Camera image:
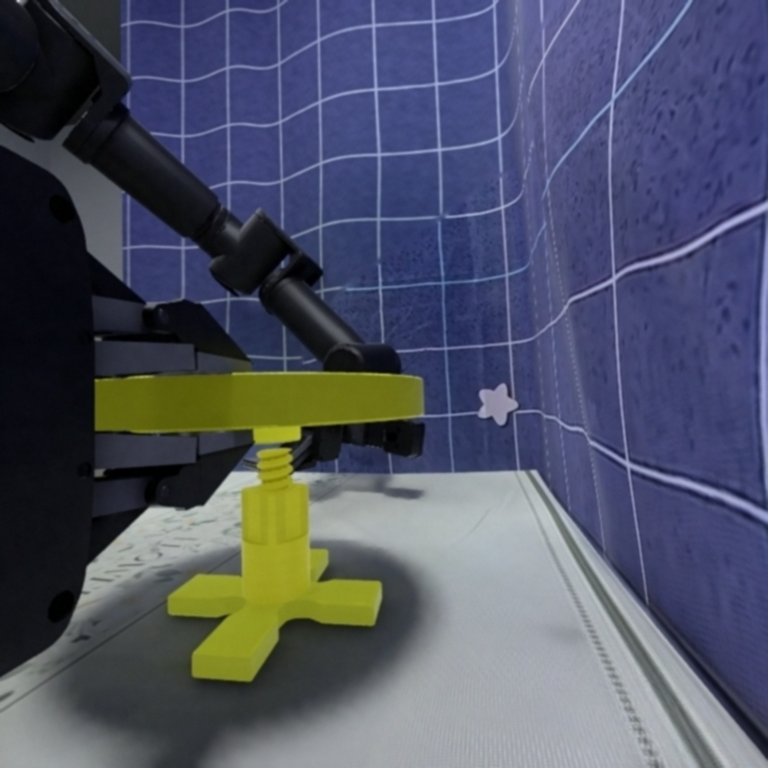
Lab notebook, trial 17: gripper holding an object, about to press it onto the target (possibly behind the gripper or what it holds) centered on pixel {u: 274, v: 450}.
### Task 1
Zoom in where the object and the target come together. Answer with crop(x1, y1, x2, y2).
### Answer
crop(180, 360, 310, 490)
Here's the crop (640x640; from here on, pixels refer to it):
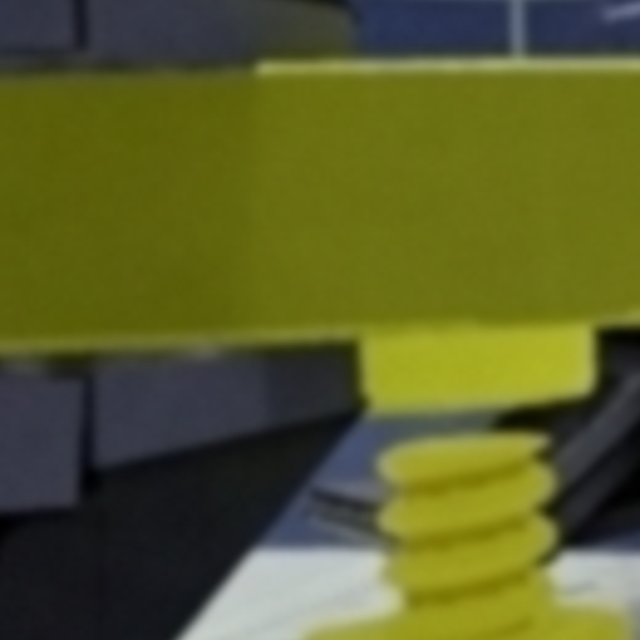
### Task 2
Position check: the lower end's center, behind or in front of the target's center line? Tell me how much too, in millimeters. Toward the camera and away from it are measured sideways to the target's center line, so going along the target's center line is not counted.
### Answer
Can't tell exactly from this view: probably between 14.0 mm in front and 8.0 mm behind. A closer look or another angle would help.
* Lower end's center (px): (424, 398)
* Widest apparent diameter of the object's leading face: 348 px
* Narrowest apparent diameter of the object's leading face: 28 px
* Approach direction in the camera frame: [0.03, 1.00, -0.03]
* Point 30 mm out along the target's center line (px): (461, 212)
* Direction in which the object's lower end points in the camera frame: [0.03, 1.00, -0.05]
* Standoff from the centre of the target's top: 7.2 mm
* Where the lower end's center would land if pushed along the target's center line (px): (425, 456)
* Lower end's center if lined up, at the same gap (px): (464, 389)
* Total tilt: 1 degree
